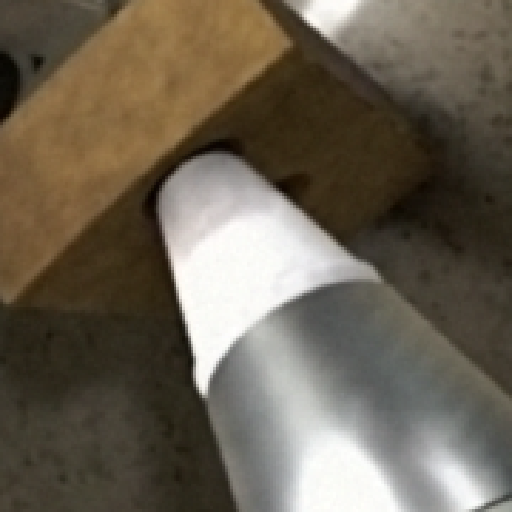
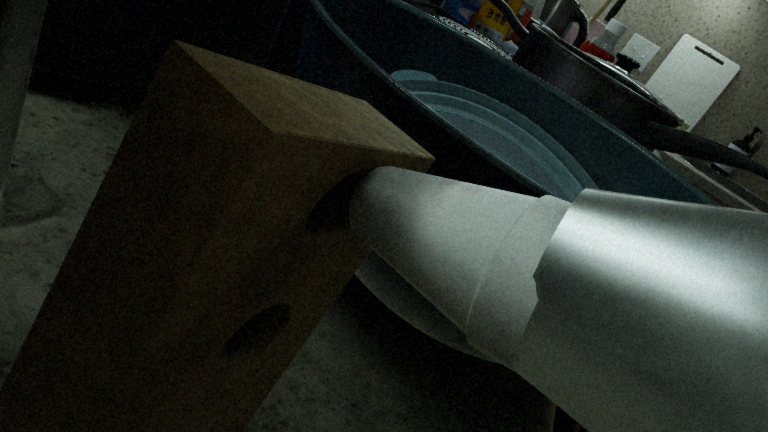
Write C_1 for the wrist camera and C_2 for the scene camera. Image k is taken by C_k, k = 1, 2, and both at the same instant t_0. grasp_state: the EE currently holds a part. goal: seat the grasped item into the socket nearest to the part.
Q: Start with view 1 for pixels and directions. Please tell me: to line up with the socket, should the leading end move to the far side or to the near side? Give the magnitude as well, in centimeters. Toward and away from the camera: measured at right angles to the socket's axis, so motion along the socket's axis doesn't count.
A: Far side, 0.5 cm

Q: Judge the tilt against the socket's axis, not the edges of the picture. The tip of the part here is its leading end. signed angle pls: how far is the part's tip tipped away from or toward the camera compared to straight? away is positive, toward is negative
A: +16°
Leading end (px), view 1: (197, 179)
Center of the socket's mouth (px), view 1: (193, 179)
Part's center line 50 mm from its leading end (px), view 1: (318, 380)
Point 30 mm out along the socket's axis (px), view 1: (281, 297)
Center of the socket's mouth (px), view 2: (342, 207)
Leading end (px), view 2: (365, 197)
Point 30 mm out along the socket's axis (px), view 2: (434, 293)
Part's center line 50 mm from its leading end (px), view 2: (569, 292)
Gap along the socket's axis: 0.3 cm
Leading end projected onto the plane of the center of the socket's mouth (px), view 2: (358, 190)
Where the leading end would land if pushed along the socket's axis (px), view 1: (189, 168)
